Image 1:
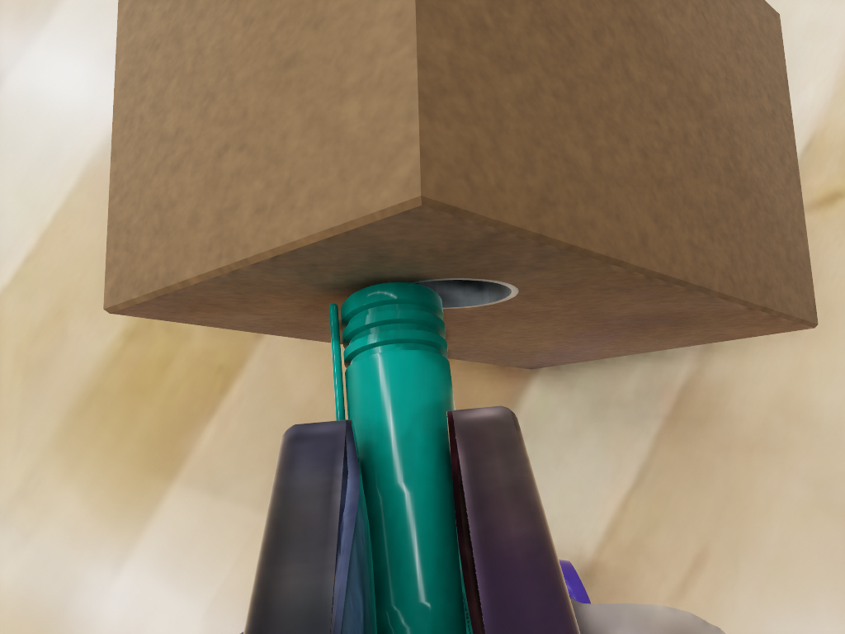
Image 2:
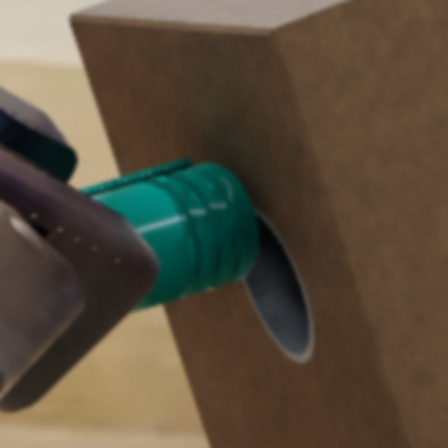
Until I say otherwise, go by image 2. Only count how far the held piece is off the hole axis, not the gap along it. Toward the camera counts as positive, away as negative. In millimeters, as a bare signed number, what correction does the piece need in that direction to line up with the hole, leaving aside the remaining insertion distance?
2
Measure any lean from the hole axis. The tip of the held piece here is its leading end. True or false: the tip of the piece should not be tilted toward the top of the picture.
False
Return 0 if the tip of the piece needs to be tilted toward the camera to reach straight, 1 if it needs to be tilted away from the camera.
0
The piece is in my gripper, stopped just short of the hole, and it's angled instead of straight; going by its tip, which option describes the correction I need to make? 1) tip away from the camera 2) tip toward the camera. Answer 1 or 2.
2
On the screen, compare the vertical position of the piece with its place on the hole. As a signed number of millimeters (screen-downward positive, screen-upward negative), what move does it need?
+7 mm
